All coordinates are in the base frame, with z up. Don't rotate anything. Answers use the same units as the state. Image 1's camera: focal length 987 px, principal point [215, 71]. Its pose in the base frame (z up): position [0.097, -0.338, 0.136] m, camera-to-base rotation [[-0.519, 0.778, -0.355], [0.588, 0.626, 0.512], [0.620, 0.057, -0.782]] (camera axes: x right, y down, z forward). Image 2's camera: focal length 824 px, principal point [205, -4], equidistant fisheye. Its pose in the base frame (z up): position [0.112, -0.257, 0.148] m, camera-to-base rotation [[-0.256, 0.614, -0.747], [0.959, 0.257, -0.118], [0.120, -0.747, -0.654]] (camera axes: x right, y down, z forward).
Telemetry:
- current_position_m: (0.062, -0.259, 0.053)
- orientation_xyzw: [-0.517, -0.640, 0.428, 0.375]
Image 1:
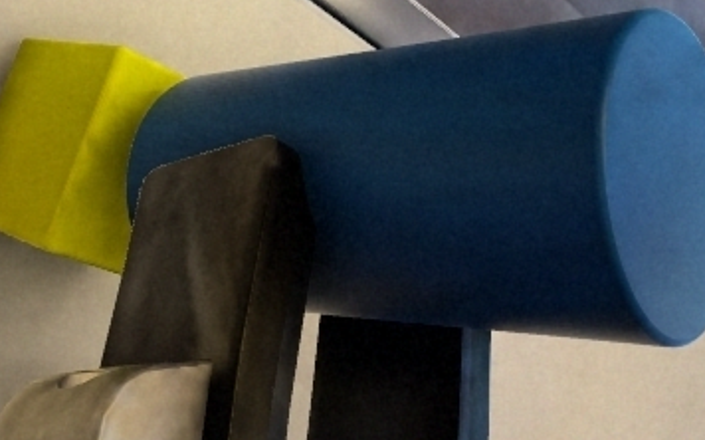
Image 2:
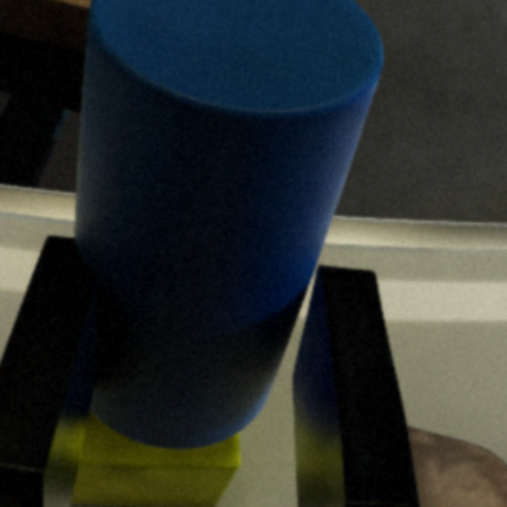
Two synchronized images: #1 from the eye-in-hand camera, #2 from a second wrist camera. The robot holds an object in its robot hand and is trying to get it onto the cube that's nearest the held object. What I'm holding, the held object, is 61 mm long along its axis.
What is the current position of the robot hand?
(0.062, -0.259, 0.053)
